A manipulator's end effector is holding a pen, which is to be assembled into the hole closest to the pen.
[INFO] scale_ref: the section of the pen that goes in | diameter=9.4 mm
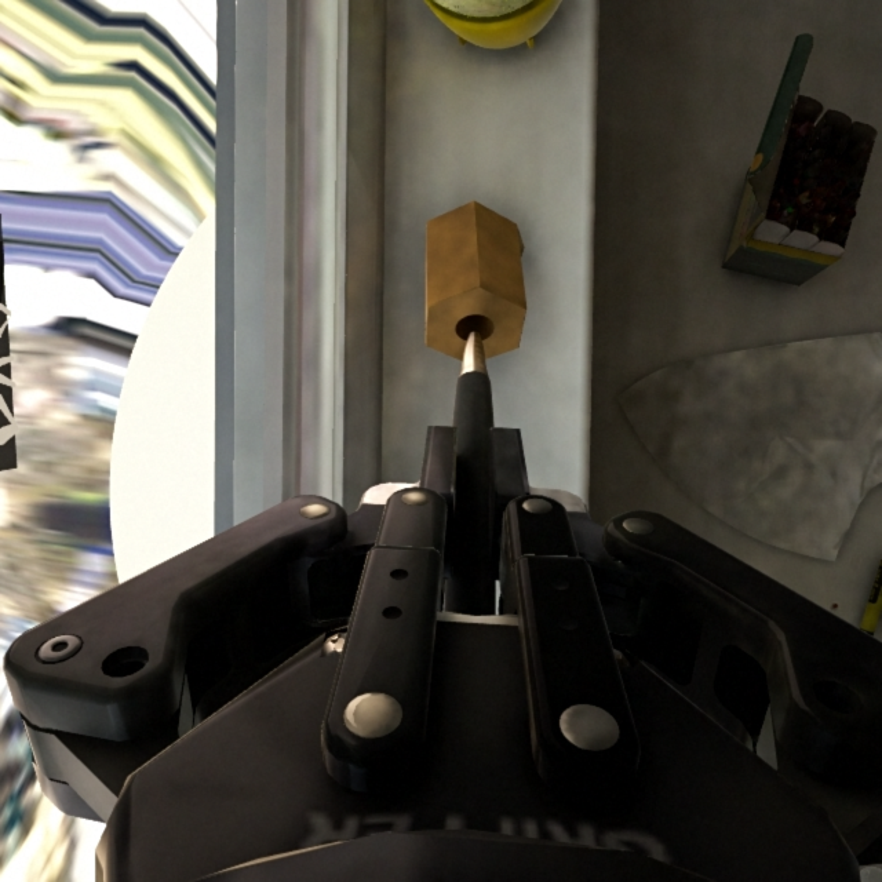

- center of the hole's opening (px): [474, 328]
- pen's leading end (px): [474, 335]
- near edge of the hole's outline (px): [474, 314]
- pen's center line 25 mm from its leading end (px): [473, 387]
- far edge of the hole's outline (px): [475, 341]
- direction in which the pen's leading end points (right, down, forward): [0.04, -0.71, 0.70]
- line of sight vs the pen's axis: 36.8°
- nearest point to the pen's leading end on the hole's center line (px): [475, 331]
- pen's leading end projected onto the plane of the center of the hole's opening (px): [474, 332]

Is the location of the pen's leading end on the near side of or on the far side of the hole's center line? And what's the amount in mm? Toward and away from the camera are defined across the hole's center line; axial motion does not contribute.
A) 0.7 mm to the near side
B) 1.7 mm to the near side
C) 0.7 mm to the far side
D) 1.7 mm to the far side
D

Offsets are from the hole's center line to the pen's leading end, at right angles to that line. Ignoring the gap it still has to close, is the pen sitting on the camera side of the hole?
No

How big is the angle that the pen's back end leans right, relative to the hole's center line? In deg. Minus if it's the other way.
-2.5

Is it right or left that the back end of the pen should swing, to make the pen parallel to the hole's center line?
right

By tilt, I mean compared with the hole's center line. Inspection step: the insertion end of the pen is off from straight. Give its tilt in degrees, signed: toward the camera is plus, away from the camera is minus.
-10.1°

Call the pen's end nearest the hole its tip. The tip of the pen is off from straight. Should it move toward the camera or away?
toward
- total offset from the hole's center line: 1.8 mm
